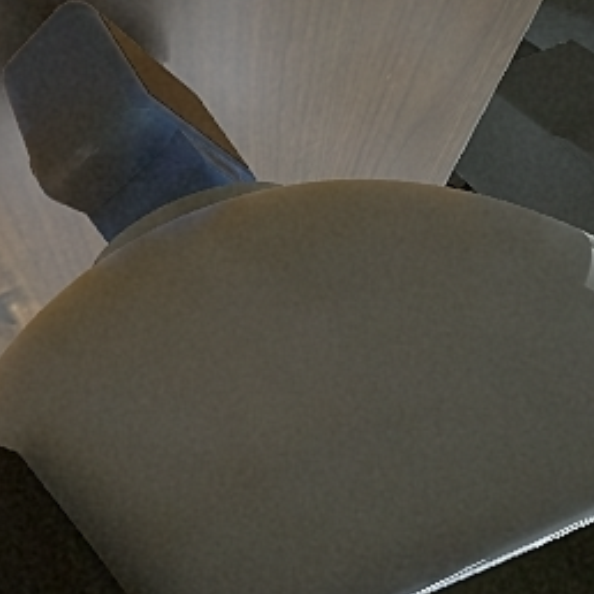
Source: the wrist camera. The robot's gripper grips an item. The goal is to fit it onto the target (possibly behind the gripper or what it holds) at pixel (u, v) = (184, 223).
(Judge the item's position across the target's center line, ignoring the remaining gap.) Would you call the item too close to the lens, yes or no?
No
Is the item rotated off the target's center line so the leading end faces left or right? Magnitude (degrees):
right, 7°
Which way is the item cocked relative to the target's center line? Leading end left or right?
right
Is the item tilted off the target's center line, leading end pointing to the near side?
yes
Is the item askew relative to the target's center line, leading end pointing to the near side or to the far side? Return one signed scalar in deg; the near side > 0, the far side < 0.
4
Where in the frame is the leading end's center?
(199, 253)
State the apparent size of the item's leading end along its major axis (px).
231 px
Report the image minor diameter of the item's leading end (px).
99 px
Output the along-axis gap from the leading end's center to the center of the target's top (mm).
8.3 mm
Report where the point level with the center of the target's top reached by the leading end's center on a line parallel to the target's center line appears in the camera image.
(184, 227)
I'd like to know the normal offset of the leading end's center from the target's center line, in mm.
1.9 mm
